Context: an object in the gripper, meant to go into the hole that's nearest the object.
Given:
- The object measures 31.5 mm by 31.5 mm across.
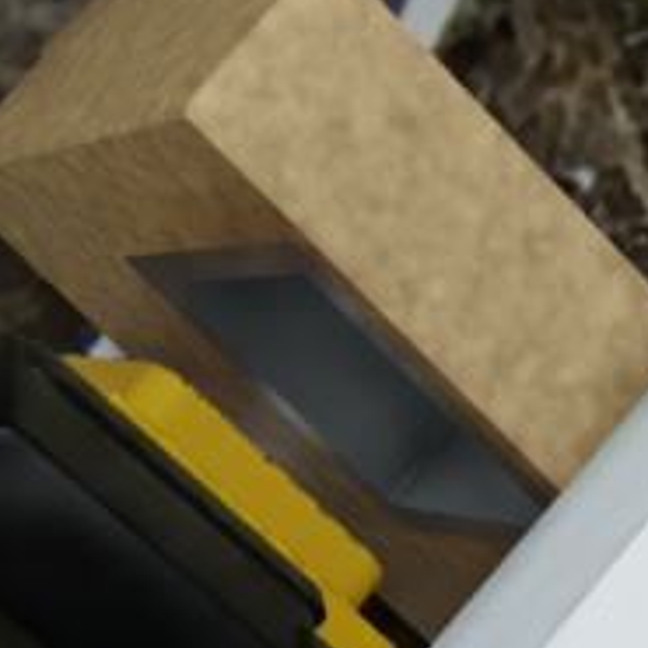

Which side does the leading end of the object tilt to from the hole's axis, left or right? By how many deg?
1 deg left
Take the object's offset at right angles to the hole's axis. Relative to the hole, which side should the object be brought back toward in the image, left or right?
Right
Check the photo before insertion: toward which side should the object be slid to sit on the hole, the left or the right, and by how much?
The right, 6 mm
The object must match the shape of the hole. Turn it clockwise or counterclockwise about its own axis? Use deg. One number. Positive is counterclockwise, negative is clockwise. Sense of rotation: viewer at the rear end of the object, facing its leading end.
1
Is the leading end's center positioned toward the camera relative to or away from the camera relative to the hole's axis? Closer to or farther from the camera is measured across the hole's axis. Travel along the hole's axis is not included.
Toward
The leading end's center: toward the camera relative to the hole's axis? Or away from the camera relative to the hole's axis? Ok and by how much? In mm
11 mm toward
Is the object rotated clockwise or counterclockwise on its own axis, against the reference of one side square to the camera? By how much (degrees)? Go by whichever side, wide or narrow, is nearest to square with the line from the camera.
21 deg clockwise
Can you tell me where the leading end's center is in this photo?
(218, 459)
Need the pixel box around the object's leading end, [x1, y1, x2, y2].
[54, 350, 399, 578]
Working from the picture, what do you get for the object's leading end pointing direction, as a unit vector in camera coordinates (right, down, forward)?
[0.61, -0.74, 0.28]
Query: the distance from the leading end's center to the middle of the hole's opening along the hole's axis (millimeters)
14
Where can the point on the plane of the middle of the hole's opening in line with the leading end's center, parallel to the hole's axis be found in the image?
(322, 331)
